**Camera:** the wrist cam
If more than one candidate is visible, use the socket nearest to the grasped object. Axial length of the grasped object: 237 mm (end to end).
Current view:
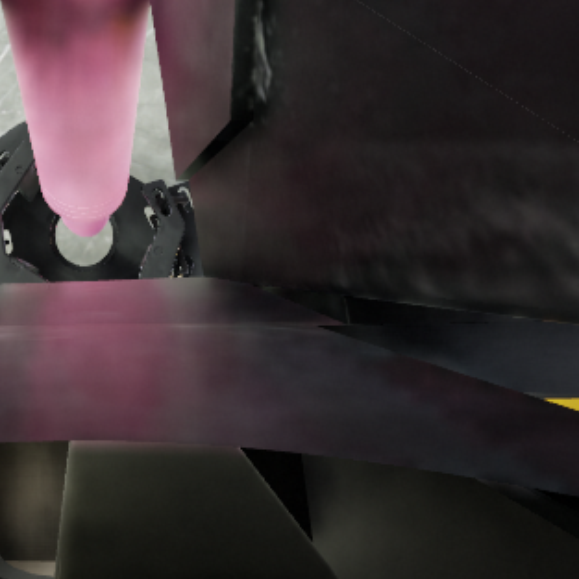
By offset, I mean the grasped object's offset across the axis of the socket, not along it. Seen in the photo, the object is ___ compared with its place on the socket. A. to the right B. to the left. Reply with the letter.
A
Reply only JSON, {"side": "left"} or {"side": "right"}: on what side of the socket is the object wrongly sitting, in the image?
{"side": "right"}
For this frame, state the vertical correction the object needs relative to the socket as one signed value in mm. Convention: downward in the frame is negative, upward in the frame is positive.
-2.8 mm
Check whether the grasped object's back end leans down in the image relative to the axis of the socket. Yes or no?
no
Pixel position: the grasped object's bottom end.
[85, 218]
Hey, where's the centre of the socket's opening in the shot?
[83, 233]
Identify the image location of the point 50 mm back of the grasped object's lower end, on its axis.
[83, 162]
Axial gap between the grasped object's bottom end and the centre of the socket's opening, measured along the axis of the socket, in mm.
Can't tell exactly when looking along the axis: about 7 to 34 mm. A side view would help.
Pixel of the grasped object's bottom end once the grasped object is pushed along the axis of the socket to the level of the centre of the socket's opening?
[86, 227]
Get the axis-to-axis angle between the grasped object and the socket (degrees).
14°
